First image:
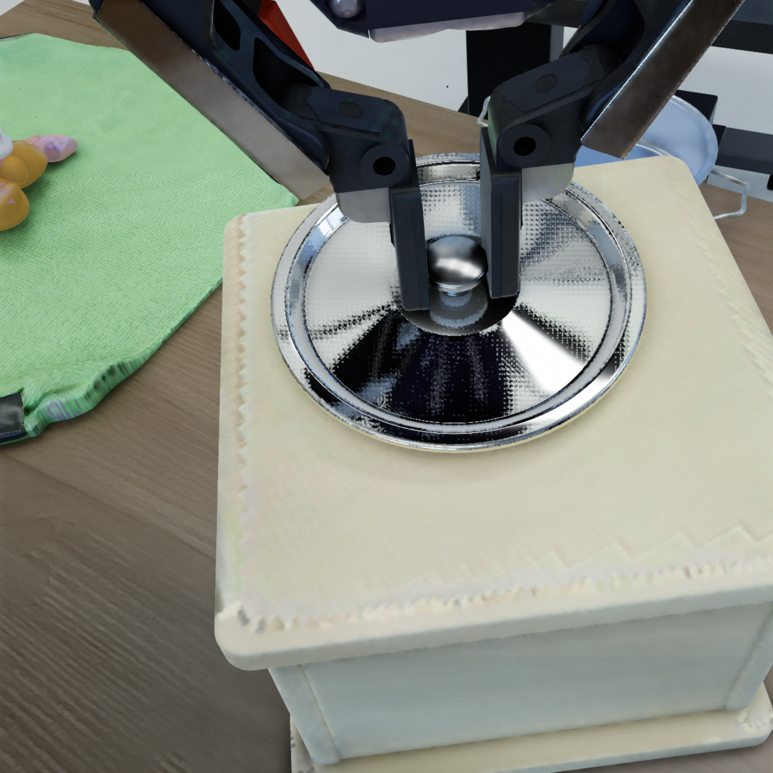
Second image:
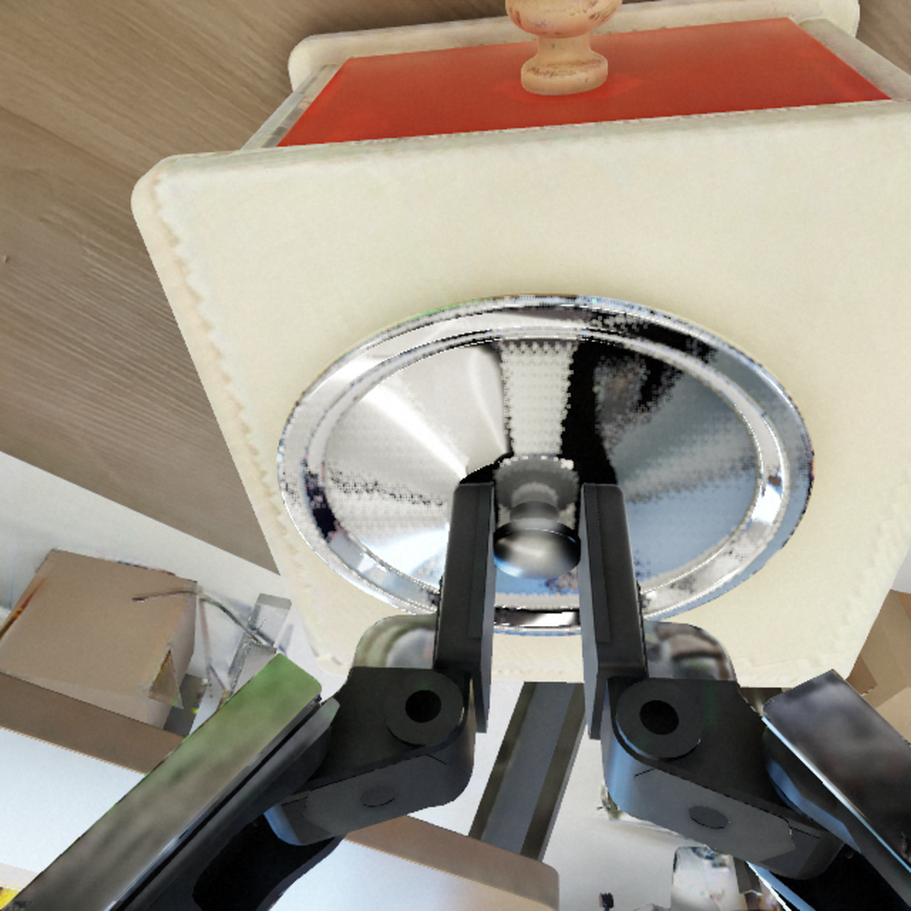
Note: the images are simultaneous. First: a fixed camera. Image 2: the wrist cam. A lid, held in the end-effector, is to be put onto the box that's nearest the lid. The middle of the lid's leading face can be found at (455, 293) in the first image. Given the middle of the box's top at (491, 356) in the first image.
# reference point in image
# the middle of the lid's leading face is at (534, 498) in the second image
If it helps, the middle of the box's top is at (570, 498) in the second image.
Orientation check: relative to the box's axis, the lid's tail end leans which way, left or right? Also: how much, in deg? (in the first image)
right, 1°
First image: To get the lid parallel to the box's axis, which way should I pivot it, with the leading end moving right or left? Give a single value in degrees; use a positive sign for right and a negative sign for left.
1
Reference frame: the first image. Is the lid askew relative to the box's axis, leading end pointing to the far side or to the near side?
far side
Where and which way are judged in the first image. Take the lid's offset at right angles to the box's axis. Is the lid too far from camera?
Yes
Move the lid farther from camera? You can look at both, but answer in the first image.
No
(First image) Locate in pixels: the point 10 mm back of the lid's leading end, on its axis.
(454, 269)
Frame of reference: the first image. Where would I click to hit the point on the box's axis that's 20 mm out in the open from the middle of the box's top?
(490, 304)
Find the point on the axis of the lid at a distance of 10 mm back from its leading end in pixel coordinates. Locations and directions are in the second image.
(534, 540)
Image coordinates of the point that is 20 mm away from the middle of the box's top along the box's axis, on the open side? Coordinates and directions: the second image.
(573, 569)
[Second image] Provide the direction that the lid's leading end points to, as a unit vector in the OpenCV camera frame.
[0.07, -0.75, 0.66]
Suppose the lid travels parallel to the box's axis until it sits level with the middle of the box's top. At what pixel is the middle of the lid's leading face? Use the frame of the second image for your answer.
(535, 454)
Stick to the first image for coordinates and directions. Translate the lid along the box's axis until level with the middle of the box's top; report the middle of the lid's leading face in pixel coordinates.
(457, 326)
